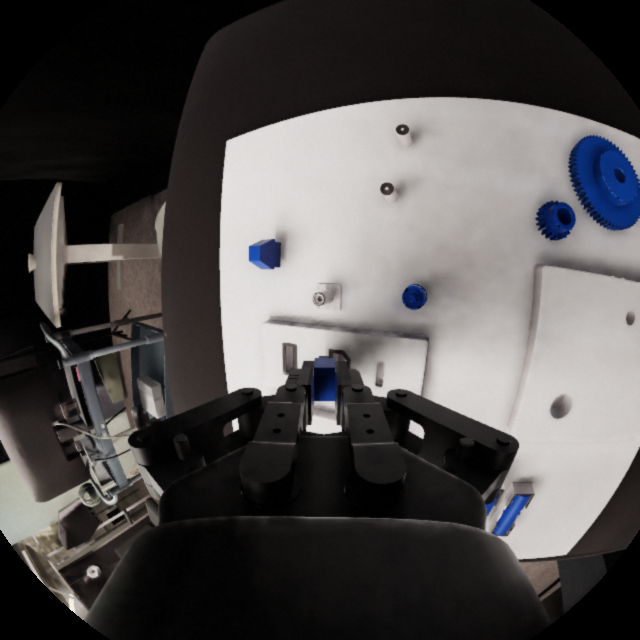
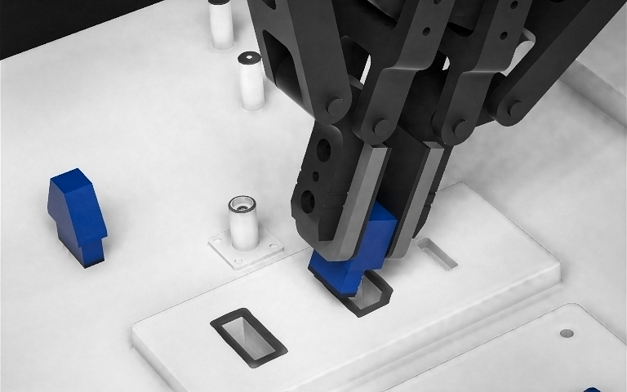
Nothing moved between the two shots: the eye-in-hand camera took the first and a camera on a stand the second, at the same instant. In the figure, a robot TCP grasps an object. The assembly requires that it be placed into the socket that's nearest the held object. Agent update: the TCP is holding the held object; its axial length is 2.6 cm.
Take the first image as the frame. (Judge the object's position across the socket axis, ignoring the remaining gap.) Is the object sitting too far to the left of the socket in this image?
Yes
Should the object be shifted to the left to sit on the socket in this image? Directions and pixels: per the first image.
No
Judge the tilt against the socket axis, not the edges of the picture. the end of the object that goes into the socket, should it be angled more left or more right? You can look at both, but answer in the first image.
right
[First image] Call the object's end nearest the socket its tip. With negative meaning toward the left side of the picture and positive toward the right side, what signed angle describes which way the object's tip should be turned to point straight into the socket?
+23°
